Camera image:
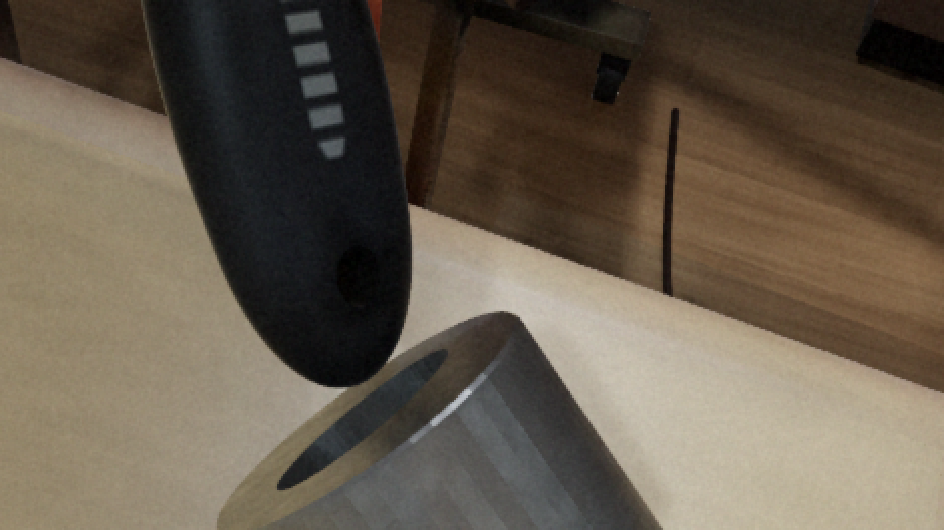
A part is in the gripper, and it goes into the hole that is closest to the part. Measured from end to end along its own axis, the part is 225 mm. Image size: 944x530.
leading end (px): (355, 385)
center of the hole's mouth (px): (364, 416)
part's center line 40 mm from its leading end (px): (275, 80)
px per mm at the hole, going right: 8.1
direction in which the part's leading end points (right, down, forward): [0.24, 0.96, 0.17]
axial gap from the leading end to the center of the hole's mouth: 2.1 mm
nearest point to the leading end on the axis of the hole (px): (354, 403)
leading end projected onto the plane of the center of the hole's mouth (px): (364, 398)
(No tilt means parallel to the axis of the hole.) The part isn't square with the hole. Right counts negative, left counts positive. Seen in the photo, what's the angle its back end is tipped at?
-21°
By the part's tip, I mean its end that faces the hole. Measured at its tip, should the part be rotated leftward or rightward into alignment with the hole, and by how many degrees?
Rightward, 21°
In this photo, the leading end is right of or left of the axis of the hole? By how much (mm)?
right, 1.4 mm
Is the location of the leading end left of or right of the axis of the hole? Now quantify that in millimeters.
right, 1.4 mm
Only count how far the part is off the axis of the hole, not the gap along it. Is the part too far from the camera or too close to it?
Too far from the camera, by 9.3 mm.
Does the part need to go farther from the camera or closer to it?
Closer to the camera, by 9.3 mm.
